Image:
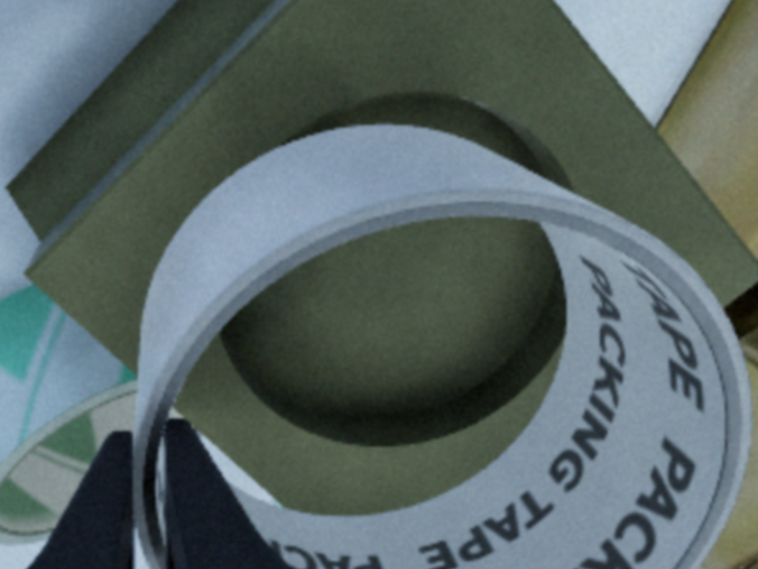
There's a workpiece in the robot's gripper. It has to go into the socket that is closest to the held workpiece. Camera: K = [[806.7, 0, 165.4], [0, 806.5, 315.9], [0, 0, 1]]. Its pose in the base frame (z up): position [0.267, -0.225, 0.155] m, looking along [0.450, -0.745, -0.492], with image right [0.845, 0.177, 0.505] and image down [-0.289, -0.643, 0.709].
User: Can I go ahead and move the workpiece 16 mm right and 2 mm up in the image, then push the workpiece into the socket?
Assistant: No. Swing the workpiece's tail end 2 deg up in the image, pivoting on its leading end. Then make that move, and push it straight in.
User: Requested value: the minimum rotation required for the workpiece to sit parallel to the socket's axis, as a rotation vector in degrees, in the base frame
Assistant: [-2, 0, -1]
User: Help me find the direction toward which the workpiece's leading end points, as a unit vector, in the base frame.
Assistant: [0.52, -0.44, -0.73]
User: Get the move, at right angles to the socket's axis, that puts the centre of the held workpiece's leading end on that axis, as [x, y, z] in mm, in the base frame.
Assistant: [13.7, 4.3, 7.3]
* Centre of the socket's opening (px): (398, 283)
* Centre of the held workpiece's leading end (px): (360, 347)
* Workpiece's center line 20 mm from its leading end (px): (387, 397)
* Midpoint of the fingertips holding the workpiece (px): (149, 459)
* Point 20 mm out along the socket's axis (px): (424, 313)
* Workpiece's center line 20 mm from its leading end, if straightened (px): (387, 393)
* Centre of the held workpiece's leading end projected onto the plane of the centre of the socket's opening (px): (326, 290)
